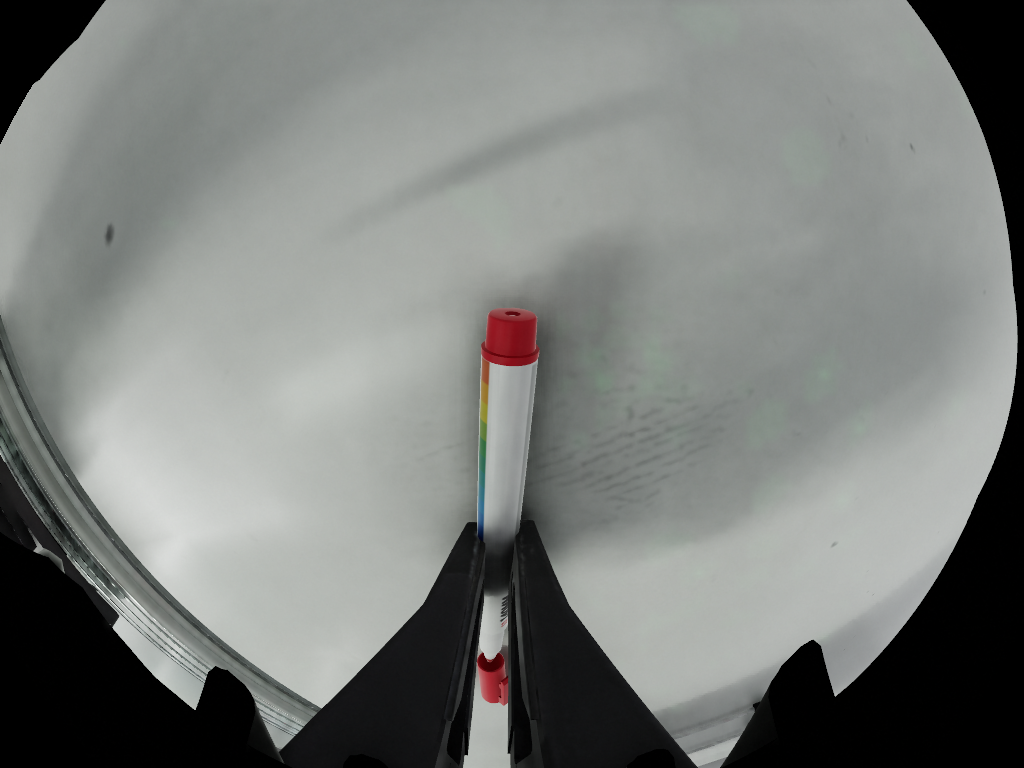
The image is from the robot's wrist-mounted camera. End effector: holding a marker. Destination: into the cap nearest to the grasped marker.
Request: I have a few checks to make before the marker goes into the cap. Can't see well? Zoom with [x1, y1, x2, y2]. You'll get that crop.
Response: [440, 620, 540, 720]
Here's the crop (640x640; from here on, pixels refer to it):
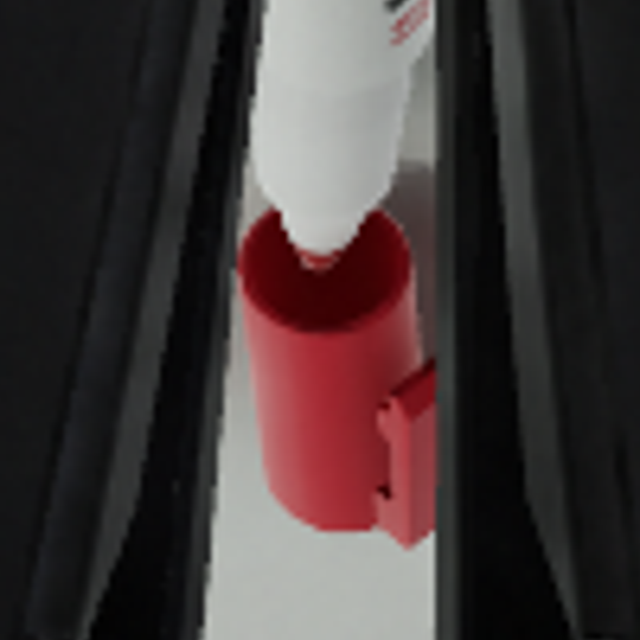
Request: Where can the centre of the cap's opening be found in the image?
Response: (324, 262)
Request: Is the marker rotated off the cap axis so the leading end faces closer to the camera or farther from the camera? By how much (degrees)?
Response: 2° farther
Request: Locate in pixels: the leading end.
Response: (318, 261)
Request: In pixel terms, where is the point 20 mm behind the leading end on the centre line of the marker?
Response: (326, 132)
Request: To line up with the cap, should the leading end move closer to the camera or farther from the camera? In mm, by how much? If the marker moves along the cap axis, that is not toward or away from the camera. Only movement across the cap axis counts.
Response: 0.3 mm farther
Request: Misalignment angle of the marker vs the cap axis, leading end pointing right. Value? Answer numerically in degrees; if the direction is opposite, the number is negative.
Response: -3
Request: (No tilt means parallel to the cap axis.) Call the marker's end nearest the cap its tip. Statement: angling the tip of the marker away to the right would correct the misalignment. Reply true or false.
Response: true
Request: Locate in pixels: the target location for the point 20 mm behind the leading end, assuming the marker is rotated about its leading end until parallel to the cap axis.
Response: (303, 121)
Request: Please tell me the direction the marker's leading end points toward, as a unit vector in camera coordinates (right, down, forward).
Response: [-0.06, 0.89, 0.45]
